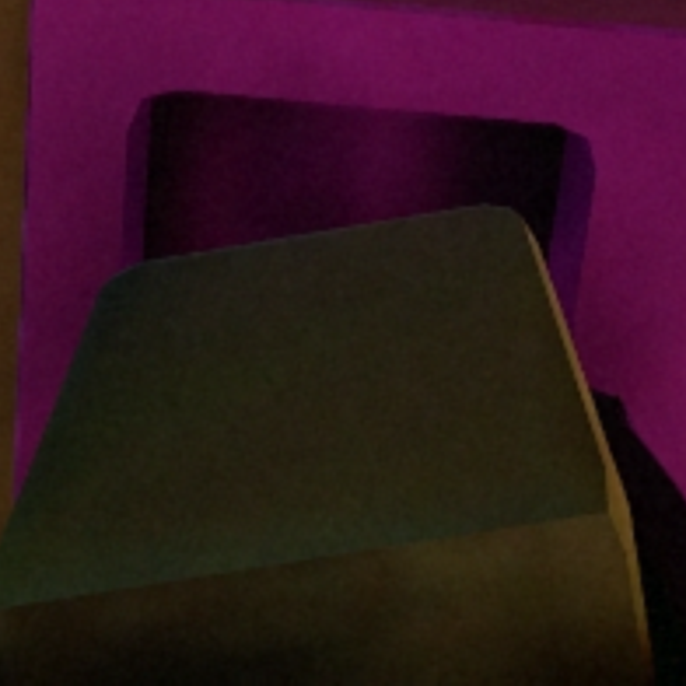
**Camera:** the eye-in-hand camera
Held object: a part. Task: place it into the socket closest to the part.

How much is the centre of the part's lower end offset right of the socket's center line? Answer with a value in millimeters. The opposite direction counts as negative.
0
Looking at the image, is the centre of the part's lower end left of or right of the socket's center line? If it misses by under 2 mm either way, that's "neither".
neither
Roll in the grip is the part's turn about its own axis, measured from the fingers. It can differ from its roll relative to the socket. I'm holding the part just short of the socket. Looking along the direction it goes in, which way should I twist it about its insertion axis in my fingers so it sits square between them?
Clockwise
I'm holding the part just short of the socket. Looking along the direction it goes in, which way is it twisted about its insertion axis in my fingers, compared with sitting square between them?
Counterclockwise
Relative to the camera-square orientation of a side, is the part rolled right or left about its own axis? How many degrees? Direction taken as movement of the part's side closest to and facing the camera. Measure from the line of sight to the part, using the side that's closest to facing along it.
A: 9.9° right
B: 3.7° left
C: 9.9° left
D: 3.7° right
C
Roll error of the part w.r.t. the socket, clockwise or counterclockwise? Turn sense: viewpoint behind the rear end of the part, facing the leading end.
Counterclockwise
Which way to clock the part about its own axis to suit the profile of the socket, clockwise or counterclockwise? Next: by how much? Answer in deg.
Clockwise, 15.6°
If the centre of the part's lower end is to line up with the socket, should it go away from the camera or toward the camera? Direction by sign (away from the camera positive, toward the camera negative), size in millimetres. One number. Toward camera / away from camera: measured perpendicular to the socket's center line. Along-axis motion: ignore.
-7
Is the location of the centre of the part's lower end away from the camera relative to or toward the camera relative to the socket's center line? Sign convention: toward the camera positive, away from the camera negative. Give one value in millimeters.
-7
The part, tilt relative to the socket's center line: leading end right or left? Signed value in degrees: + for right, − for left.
-0.7
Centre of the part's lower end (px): (347, 404)
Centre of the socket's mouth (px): (345, 318)
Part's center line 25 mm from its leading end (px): (350, 669)
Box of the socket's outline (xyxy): [107, 85, 603, 532]
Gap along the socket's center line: 4 mm
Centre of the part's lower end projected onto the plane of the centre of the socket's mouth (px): (347, 378)
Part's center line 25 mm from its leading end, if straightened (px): (345, 671)
